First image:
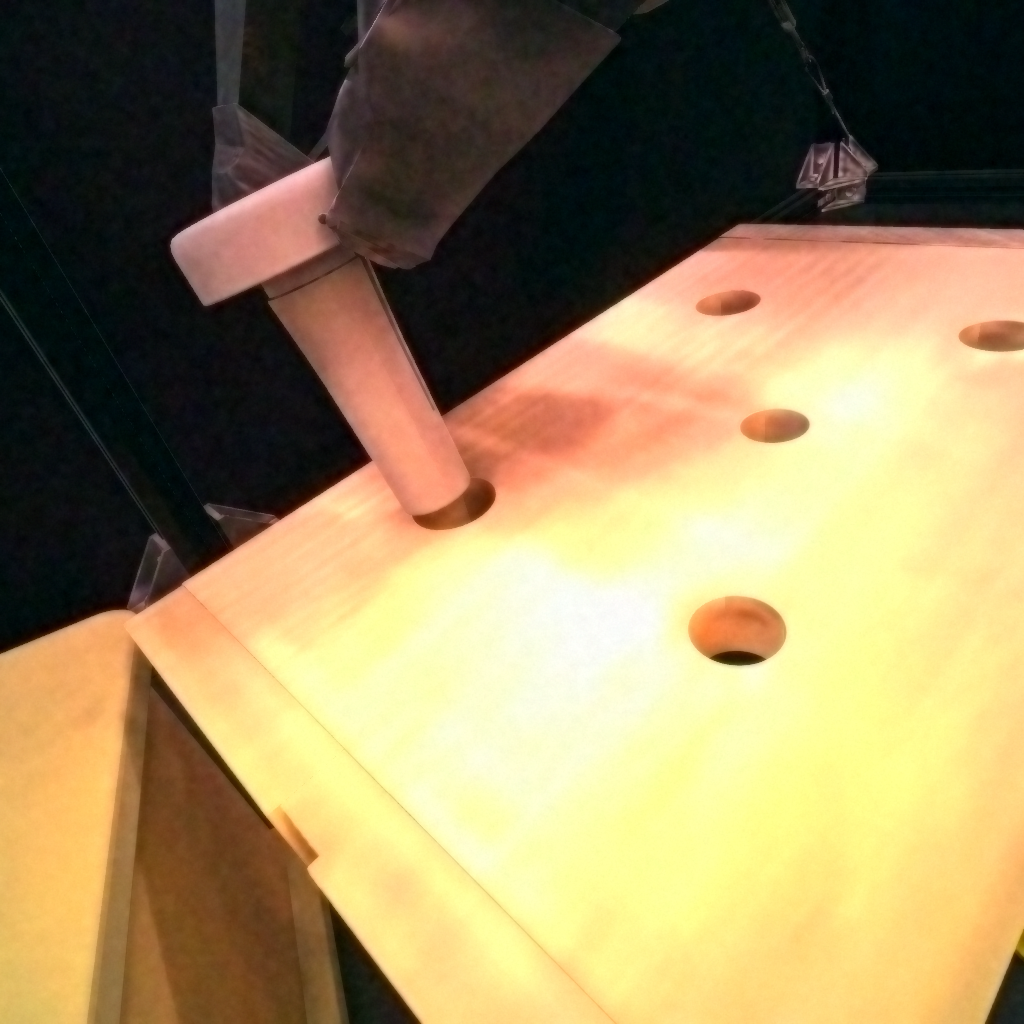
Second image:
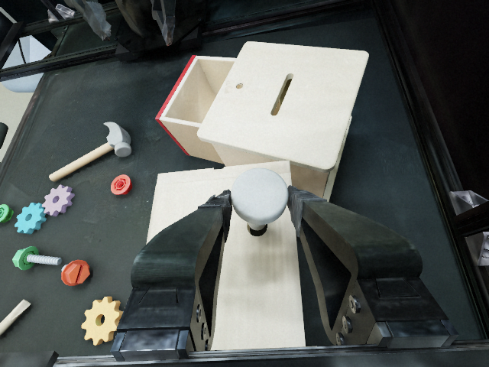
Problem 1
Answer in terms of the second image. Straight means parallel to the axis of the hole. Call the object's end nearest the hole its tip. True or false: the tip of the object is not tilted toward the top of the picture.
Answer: True
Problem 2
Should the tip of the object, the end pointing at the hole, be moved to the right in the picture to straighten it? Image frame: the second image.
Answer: Yes
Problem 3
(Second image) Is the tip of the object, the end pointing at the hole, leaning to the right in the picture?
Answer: No
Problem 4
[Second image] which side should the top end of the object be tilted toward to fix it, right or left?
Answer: left
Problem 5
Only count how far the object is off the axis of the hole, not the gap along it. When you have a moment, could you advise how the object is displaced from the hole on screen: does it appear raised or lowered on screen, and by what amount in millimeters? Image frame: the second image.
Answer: Raised, 2.4 mm
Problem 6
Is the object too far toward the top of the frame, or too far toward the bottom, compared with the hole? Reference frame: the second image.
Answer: Too far toward the top
